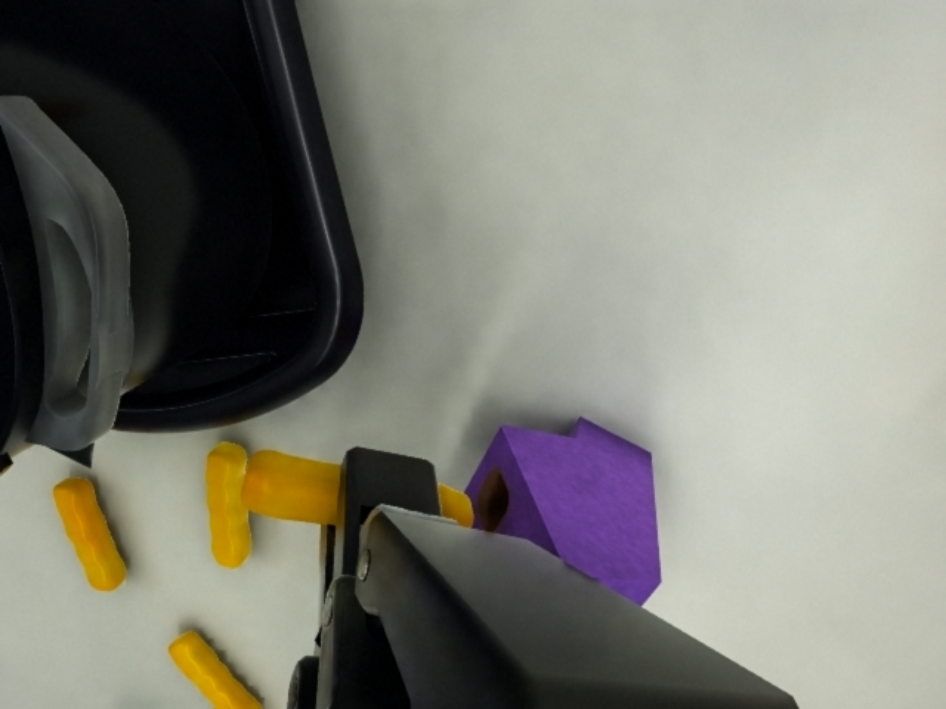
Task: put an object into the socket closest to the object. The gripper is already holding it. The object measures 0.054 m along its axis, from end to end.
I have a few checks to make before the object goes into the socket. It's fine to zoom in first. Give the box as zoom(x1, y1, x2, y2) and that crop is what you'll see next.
zoom(270, 380, 560, 670)
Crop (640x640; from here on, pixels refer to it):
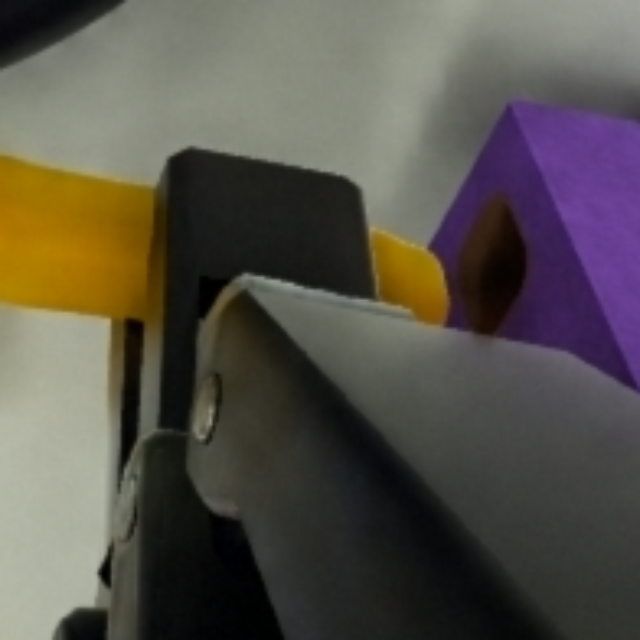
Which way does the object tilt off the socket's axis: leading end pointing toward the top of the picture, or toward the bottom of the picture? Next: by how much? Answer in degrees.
Down, 4°
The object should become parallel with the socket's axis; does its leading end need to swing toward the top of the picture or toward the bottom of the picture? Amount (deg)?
Up, 4°
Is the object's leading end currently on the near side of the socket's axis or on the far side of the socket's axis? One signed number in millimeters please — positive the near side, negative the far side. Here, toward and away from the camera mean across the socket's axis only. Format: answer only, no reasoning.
6.9
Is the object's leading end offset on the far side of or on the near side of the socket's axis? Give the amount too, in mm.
Near side, 6.9 mm
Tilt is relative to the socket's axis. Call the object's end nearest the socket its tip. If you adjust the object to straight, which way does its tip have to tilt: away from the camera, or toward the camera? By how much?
Away from the camera, 5 degrees
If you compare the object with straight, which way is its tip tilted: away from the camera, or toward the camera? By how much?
Toward the camera, 5 degrees
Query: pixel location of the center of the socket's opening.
x=490, y=267
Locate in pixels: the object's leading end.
x=435, y=311
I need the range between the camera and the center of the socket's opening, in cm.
16.7 cm
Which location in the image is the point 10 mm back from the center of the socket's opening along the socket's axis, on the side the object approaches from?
x=417, y=258
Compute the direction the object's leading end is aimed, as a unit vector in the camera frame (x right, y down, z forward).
[0.91, 0.27, 0.33]
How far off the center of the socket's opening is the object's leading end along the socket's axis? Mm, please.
10.3 mm
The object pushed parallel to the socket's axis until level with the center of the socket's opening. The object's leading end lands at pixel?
x=514, y=319
